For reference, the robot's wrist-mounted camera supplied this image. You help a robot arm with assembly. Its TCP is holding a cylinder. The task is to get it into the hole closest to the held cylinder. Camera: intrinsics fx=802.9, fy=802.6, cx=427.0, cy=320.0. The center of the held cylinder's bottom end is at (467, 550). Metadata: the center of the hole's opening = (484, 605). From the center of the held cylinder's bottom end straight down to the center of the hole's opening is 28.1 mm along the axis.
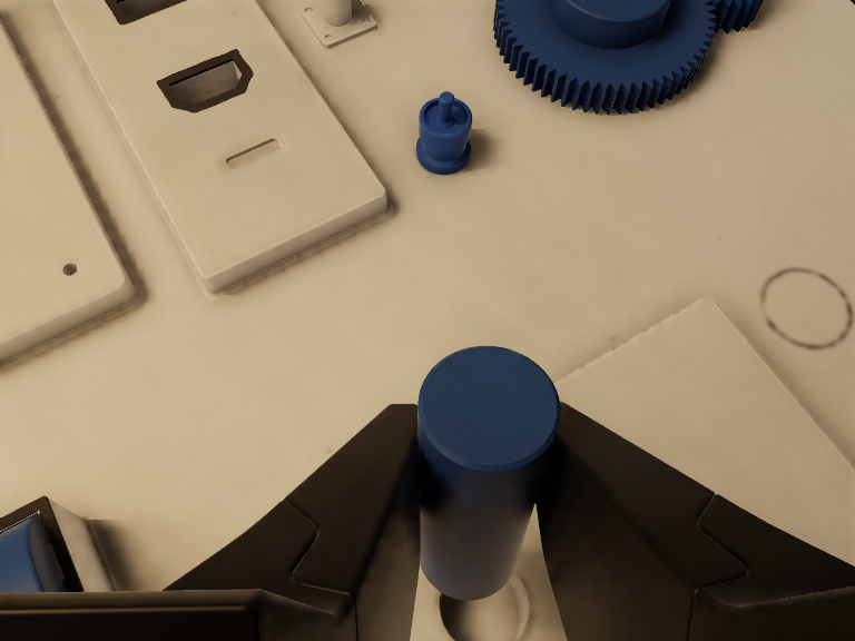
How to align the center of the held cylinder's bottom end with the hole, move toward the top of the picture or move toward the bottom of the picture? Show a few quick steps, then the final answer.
Leading end at (467, 550), hole at (484, 605)
Gap along the axis ≈ 28.1 mm
Pushed straight in, it lands at (457, 577)
Its miss has a component of 27.7 px toward the top of the picture
Scale that way ≈ 5.45 px/mm
Offset = 27.7 / 5.45 = 5.1 mm
Answer: Down
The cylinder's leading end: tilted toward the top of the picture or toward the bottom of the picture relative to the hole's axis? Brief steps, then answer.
Leading end at (467, 550)
30 mm back along its center line: (478, 474)
If it were straight, that would be at (482, 508)
The difference has a component of 35.0 px toward the top of the picture
At about 7.63 px/mm, that's 35.0 / 7.63 = 4.6 mm
Its top leans asin(4.6 / 30) = 9° that way, so its leading end points toward the bottom of the picture
Answer: Down
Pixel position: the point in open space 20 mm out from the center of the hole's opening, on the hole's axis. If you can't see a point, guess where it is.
(494, 590)
